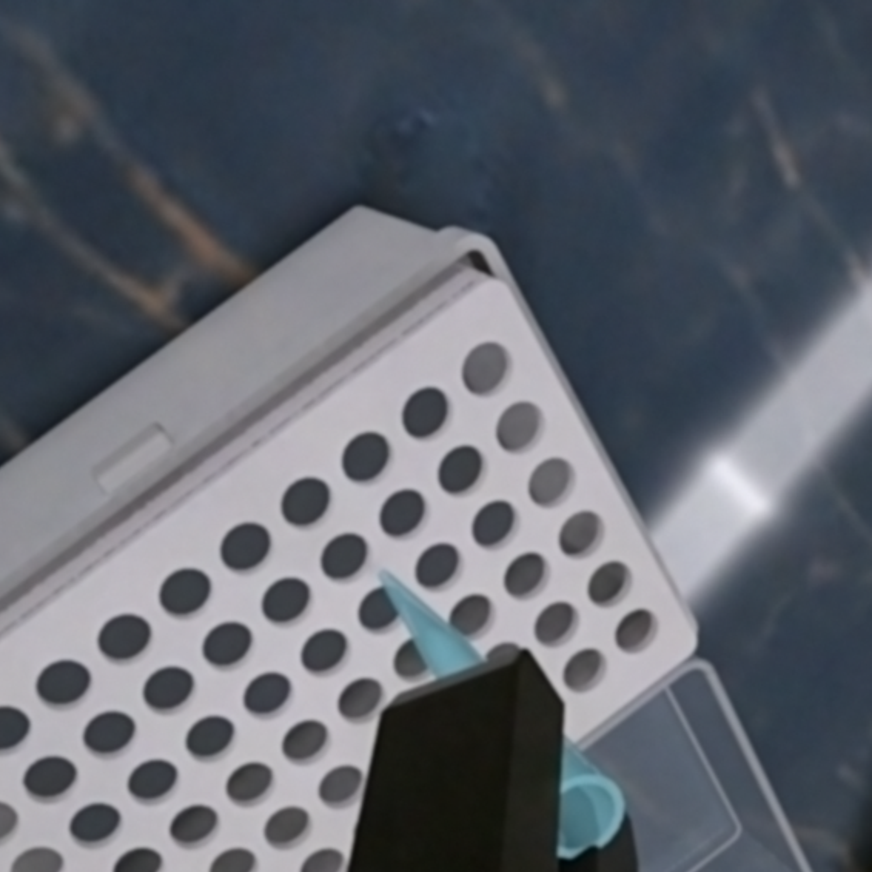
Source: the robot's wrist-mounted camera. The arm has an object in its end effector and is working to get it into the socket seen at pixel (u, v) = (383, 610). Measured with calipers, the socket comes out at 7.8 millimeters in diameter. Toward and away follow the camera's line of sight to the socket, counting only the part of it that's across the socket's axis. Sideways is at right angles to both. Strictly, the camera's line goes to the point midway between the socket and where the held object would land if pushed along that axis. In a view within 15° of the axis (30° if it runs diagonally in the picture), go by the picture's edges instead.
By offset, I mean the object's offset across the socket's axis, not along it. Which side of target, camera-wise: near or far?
Near.
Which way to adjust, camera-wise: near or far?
Far.
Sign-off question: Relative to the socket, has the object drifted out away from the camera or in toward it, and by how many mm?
In toward the camera, 5.4 mm
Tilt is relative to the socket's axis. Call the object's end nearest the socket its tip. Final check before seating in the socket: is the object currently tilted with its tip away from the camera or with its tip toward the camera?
It is tilted with its tip 3° away from the camera.
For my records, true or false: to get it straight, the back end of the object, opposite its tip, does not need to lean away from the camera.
False
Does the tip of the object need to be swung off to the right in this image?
No.
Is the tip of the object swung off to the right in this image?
Yes.
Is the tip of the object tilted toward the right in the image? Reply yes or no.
yes
